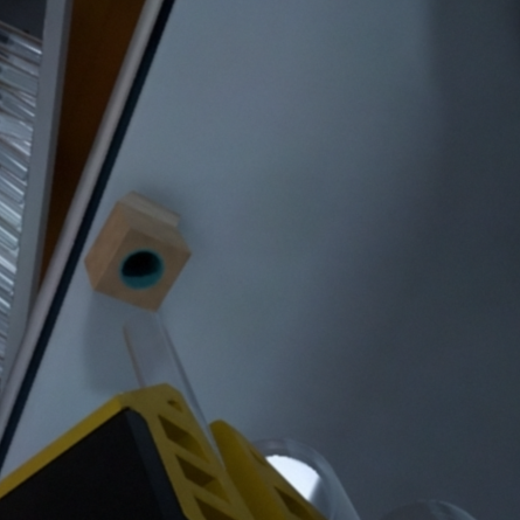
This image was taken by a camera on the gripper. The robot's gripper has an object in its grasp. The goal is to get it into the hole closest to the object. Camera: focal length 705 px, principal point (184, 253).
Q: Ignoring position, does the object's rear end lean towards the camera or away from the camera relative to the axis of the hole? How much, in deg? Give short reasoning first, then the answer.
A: Leading end at (142, 325)
20 mm back along its center line: (156, 363)
If it were straight, that would be at (159, 367)
The difference has a component of 4.4 px towards the camera
At about 3.11 px/mm, that's 4.4 / 3.11 = 1.4 mm
Its rear end leans asin(1.4 / 20) = 4° that way, so its leading end points away from the camera
Answer: 4° towards

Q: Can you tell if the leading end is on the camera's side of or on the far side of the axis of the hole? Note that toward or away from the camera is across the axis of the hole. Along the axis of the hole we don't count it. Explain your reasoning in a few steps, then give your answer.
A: Leading end at (142, 325), hole at (141, 269)
Gap along the axis ≈ 26.6 mm
Pushed straight in, it lands at (124, 278)
Its miss has a component of 1.8 px away from the camera
Scale that way ≈ 2.76 px/mm
Offset = 1.8 / 2.76 = 0.7 mm
Answer: Far side

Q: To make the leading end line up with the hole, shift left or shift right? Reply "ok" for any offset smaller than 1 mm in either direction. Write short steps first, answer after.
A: Leading end at (142, 325), hole at (141, 269)
Gap along the axis ≈ 26.6 mm
Pushed straight in, it lands at (124, 278)
Its miss has a component of 19.7 px left
Scale that way ≈ 3.24 px/mm
Offset = 19.7 / 3.24 = 6.1 mm
Answer: Right
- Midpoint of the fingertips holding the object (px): (182, 412)
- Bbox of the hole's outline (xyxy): [121, 251, 161, 287]
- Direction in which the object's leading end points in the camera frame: [-0.23, -0.40, 0.89]
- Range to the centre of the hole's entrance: 21.9 cm
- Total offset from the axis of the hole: 6.1 mm
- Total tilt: 4°
